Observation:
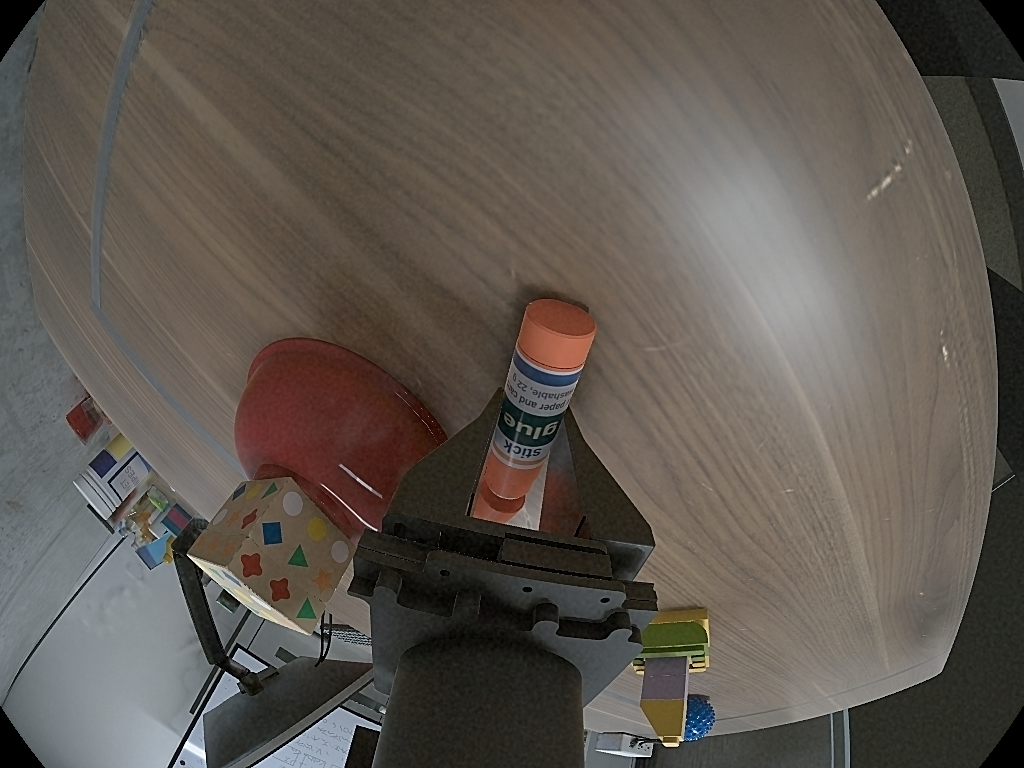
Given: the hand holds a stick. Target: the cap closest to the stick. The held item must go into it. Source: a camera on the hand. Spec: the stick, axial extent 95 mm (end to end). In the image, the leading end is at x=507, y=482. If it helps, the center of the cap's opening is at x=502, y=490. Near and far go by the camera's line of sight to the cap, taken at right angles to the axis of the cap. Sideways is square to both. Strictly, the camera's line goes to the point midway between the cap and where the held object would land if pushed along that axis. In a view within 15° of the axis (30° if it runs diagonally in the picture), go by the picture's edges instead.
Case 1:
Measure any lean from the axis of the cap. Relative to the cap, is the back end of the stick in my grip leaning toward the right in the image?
No
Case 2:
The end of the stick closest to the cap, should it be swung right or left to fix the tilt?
It should be swung left.
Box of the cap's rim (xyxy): [480, 470, 523, 511]
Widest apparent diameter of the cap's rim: 47 px
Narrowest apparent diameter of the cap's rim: 36 px
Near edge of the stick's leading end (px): x=495, y=496
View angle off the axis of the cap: 40°
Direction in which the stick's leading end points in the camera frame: [-0.21, 0.76, 0.62]
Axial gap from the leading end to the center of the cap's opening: 0.0048 m
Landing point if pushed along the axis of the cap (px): x=503, y=487
